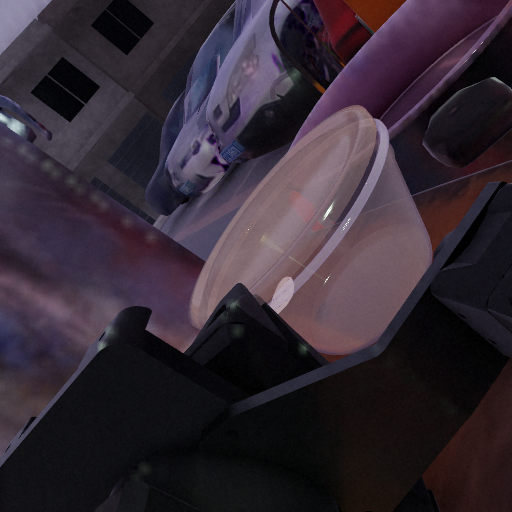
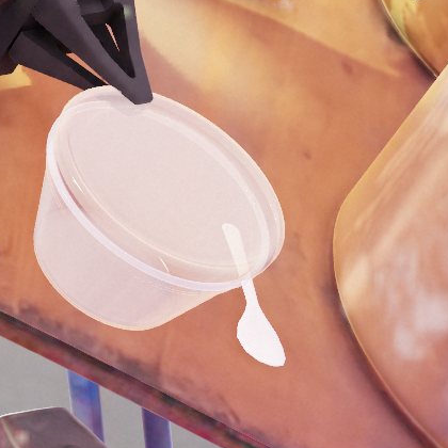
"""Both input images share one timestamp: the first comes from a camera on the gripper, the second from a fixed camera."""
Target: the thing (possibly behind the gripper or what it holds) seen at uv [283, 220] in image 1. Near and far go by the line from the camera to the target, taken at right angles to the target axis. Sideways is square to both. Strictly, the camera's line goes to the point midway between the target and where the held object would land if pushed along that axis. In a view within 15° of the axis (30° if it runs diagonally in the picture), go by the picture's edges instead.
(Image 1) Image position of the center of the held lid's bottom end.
[276, 220]
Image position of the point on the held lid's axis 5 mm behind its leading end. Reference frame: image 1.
[269, 214]
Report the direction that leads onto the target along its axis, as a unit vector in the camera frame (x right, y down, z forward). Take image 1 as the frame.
[0.77, 0.58, 0.27]
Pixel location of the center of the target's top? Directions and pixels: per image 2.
[160, 192]
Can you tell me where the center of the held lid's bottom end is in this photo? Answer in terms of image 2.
[166, 187]
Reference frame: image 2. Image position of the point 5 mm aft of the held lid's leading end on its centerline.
[170, 181]
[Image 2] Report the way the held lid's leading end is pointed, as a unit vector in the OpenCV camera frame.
[-0.46, 0.67, 0.59]
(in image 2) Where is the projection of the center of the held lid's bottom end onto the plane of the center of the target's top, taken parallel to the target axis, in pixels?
[163, 191]
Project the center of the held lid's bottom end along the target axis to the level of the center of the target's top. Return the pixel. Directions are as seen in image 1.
[281, 224]
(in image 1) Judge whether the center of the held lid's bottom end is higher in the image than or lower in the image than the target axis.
lower
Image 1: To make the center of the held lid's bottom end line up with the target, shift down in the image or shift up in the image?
up
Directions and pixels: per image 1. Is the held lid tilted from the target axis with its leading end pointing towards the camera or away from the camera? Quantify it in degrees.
0 degrees
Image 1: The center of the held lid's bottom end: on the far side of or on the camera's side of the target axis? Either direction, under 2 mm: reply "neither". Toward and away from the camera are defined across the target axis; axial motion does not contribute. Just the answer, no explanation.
neither
